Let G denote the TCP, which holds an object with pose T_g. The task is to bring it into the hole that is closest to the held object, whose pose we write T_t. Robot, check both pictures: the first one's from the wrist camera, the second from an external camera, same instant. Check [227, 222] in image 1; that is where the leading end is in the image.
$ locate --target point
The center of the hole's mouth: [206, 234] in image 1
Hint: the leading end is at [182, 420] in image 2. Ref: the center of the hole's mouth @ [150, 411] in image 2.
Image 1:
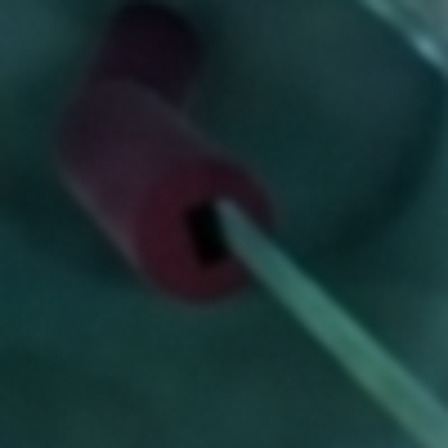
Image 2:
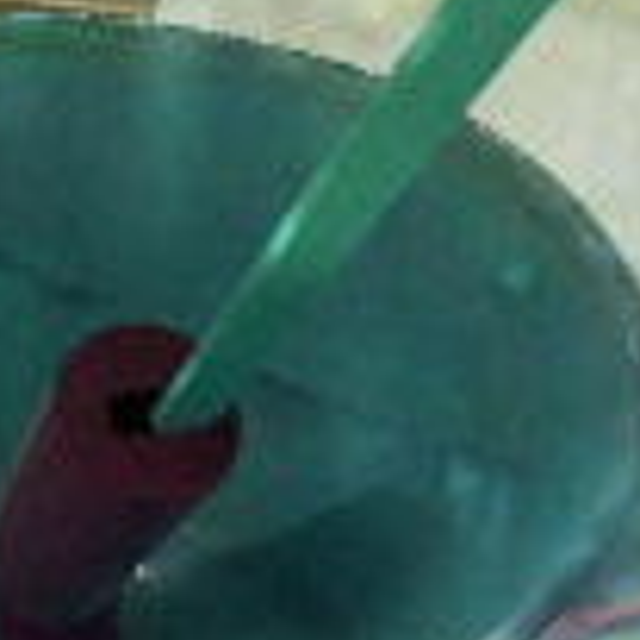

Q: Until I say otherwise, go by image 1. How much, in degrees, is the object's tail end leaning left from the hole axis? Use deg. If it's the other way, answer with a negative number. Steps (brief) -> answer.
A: Leading end at [227, 222]
30 mm back along its center line: [344, 327]
If it were straight, that would be at [340, 328]
The difference has a component of 3.7 px right
At about 11.8 px/mm, that's 3.7 / 11.8 = 0.3 mm
Its tail end leans asin(0.3 / 30) = 1° that way, so its leading end points left
Answer: -1
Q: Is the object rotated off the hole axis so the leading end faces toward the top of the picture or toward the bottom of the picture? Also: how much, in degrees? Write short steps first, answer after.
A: Leading end at [227, 222]
30 mm back along its center line: [344, 327]
If it were straight, that would be at [340, 328]
The difference has a component of 0.5 px toward the top of the picture
At about 12.2 px/mm, that's 0.5 / 12.2 = 0.0 mm
Its tail end leans asin(0.0 / 30) = 0° that way
Answer: 0 degrees
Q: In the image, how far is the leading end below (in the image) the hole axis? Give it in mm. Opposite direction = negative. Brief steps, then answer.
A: Leading end at [227, 222], hole at [206, 234]
Gap along the axis ≈ 2.4 mm
Pushed straight in, it lands at [220, 215]
Its miss has a component of 17.4 px toward the top of the picture
Scale that way ≈ 10.3 px/mm
Offset = 17.4 / 10.3 = 1.7 mm
Answer: -1.7
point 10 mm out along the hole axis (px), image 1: [238, 266]
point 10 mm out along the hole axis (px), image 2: [193, 350]
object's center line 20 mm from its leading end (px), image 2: [292, 283]
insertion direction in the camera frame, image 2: [-0.46, 0.52, 0.72]
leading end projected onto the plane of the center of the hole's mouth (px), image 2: [172, 433]
